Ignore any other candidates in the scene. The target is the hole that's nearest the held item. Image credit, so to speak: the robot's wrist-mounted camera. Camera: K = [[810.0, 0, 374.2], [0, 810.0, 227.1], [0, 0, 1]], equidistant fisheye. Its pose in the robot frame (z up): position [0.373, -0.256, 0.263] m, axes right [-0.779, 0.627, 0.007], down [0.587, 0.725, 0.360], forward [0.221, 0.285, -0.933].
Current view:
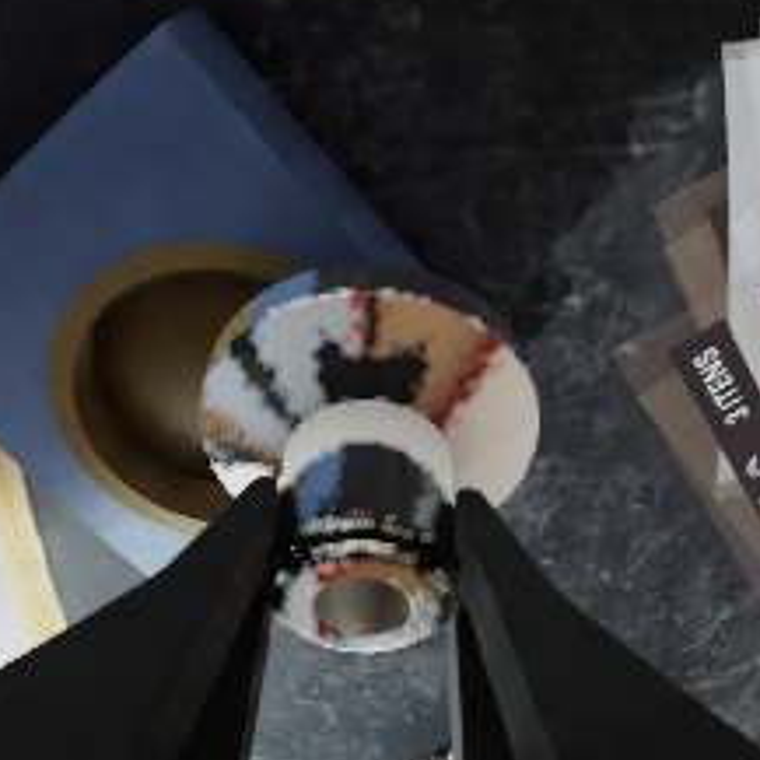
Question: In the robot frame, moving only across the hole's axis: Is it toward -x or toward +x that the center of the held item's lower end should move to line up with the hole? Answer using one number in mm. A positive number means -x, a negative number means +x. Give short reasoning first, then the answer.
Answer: Move to the right ≈ -27.3 mm, along [-0.66, 0.75, 0.00]
Move away from the viewer ≈ 18.7 mm, along [0.75, 0.66, 0.00]
x: -27.3 × -0.66 + 18.7 × 0.75 = 32.0 mm
=> -32.0
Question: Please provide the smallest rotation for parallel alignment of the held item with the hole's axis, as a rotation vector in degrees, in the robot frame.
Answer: [3, -4, 0]
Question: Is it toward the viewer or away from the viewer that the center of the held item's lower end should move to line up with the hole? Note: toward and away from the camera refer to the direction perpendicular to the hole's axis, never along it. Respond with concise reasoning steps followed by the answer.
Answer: Leading end at (369,407), hole at (219,410)
Gap along the axis ≈ 18.7 mm
Pushed straight in, it lands at (369,353)
Its miss has a component of 80.3 px toward the viewer
Scale that way ≈ 4.29 px/mm
Offset = 80.3 / 4.29 = 18.7 mm
=> Away
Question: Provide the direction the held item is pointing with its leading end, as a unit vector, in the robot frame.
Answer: [-0.07, -0.05, -1.00]
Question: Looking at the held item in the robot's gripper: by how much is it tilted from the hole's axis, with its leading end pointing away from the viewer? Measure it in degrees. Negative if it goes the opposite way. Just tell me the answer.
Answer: -5
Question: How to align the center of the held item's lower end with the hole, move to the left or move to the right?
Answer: Left
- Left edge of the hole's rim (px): (71,382)
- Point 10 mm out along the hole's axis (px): (211,439)
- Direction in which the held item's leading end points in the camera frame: [0.02, -0.44, 0.90]
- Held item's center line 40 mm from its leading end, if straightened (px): (370,575)
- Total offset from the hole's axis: 33.1 mm
